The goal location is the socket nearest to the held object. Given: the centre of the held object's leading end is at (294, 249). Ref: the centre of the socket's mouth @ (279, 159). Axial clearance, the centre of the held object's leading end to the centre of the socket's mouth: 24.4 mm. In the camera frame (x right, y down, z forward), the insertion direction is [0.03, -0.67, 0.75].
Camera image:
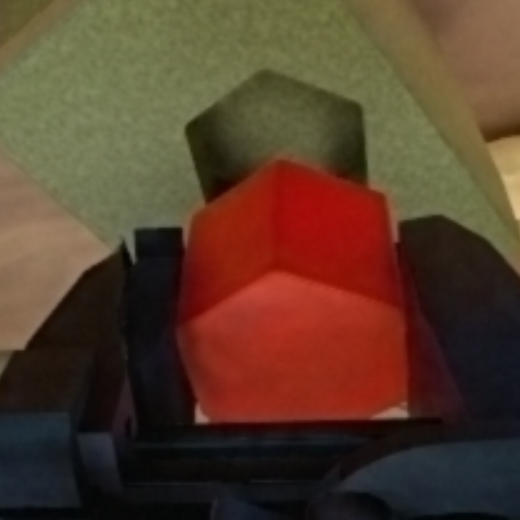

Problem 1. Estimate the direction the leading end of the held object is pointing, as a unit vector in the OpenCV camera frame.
[0.02, -0.68, 0.74]

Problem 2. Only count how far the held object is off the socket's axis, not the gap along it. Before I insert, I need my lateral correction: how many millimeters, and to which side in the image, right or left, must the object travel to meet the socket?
3 mm, left

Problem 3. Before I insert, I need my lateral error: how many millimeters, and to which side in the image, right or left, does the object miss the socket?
3 mm, right

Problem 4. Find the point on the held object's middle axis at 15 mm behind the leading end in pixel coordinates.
(294, 312)

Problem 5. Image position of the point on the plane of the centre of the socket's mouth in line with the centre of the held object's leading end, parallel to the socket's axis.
(295, 168)

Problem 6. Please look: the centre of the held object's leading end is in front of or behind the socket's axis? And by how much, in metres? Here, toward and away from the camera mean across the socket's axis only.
0.002 m behind

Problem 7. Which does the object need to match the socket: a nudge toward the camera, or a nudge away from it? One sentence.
It needs a nudge toward the camera.

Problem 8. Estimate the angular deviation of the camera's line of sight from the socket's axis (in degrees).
31
